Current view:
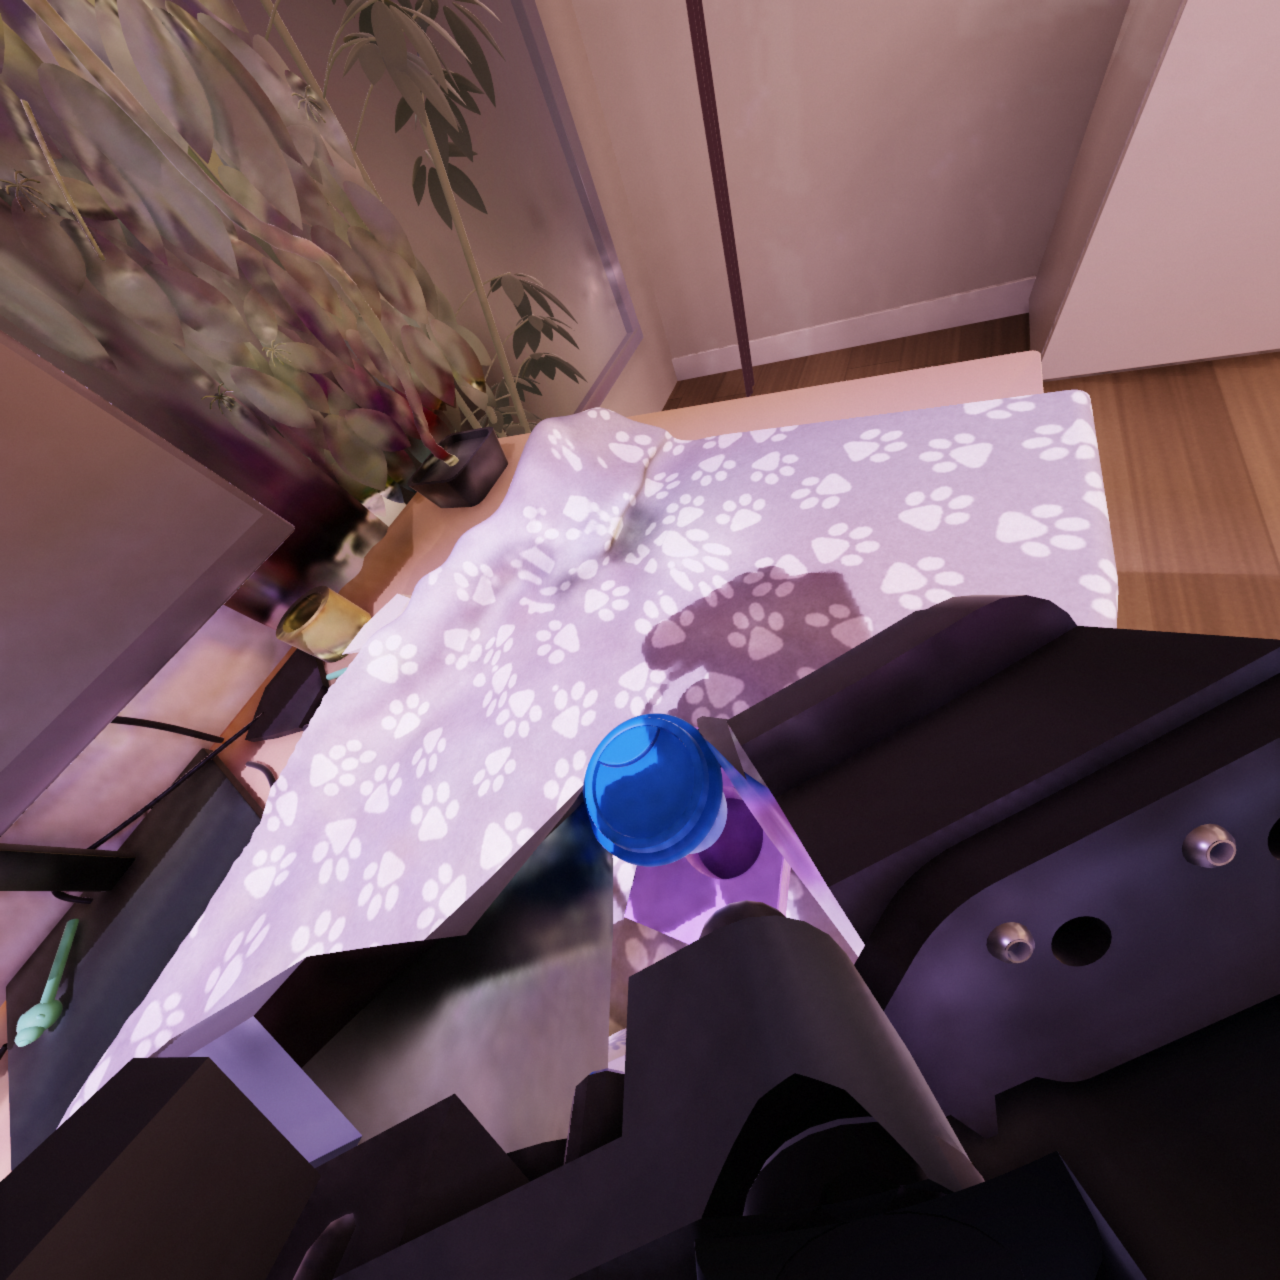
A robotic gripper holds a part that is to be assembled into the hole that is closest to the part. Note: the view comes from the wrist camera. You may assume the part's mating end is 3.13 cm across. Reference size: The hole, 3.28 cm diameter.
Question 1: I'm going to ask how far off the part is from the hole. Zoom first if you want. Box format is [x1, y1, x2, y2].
[580, 700, 800, 920]
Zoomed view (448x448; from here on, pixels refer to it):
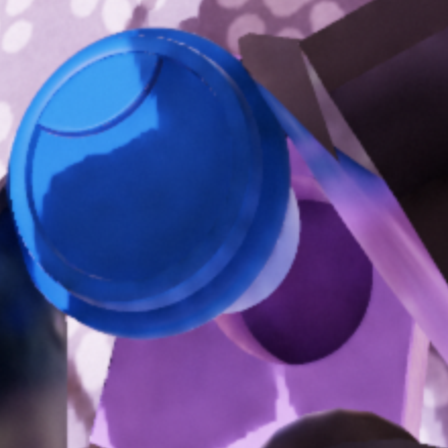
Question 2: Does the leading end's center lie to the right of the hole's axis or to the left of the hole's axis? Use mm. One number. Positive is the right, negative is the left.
-4.8
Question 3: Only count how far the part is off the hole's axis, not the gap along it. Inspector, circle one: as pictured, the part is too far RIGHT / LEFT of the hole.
Left
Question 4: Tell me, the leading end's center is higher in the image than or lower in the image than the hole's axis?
Higher
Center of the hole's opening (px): (281,262)
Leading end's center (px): (220,223)
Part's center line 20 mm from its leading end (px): (183,198)
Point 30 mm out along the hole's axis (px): (242,237)
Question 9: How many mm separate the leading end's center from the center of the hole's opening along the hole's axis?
Can't tell exactly when looking along the axis: roughly 21 to 39 mm. A look from the side would settle it.
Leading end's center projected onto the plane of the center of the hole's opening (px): (255,245)
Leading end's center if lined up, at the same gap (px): (250,242)
